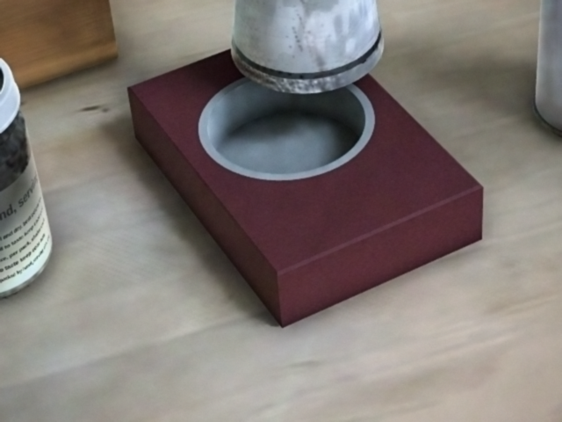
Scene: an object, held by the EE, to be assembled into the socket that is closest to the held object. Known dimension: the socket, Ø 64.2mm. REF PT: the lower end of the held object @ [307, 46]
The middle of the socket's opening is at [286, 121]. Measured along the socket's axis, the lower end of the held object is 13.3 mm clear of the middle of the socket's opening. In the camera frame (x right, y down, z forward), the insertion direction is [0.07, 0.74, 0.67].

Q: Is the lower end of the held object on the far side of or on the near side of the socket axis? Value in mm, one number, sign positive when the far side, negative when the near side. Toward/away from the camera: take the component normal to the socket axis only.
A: +32

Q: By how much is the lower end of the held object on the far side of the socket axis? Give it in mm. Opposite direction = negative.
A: +32

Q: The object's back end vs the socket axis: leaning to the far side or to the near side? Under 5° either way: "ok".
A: ok

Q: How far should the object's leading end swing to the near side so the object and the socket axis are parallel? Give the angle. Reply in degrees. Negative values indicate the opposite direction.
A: +1
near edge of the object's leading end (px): [311, 94]
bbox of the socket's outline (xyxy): [207, 73, 365, 173]
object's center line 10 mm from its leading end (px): [306, 26]
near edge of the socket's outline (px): [289, 173]
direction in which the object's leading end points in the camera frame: [0.06, 0.72, 0.69]
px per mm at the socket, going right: 2.5
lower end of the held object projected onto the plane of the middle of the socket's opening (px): [309, 71]
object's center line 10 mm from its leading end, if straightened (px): [306, 26]
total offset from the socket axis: 34 mm
